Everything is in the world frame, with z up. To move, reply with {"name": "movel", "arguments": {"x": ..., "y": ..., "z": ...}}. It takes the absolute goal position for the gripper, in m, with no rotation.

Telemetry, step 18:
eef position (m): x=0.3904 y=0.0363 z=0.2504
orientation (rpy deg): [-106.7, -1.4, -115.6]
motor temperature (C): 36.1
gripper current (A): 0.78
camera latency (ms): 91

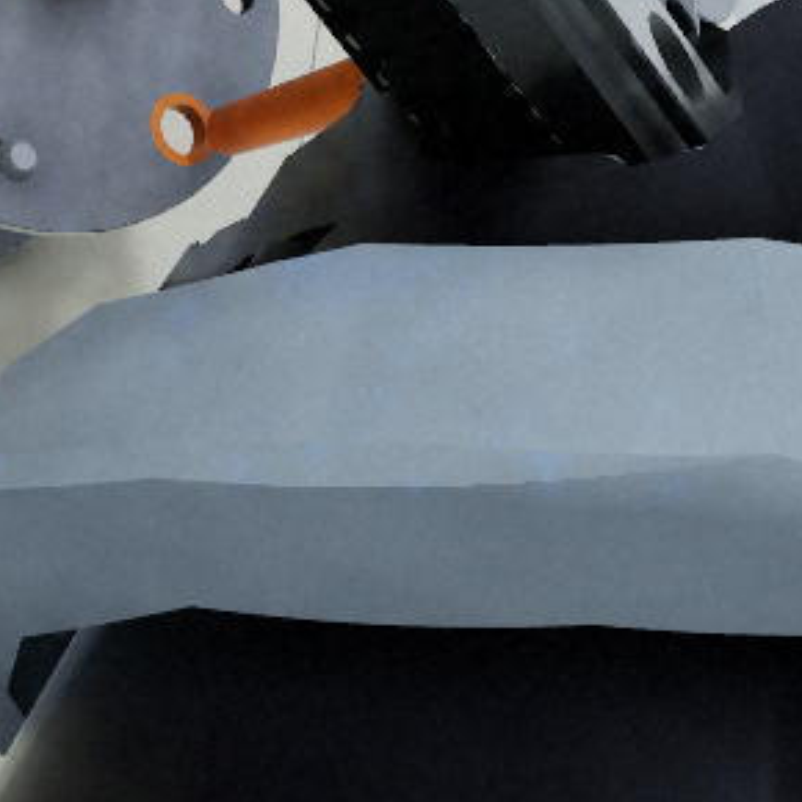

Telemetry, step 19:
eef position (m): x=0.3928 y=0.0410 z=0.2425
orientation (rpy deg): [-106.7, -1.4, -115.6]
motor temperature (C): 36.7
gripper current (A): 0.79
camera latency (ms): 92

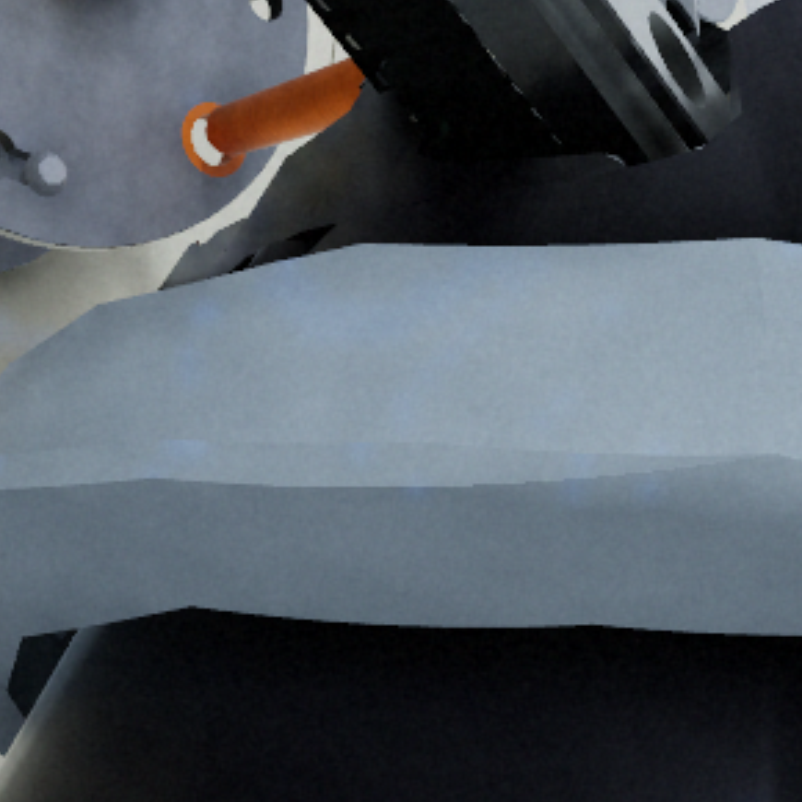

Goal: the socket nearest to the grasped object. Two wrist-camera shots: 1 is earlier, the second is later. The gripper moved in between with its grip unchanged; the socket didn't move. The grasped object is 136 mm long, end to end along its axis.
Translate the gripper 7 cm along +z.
{"name": "movel", "arguments": {"x": 0.3928, "y": 0.0410, "z": 0.3125}}

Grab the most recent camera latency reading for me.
92 ms

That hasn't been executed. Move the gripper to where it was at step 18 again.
{"name": "movel", "arguments": {"x": 0.3904, "y": 0.0363, "z": 0.2504}}

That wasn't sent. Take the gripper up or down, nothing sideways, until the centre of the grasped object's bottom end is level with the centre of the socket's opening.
{"name": "movel", "arguments": {"x": 0.3928, "y": 0.0410, "z": 0.2393}}
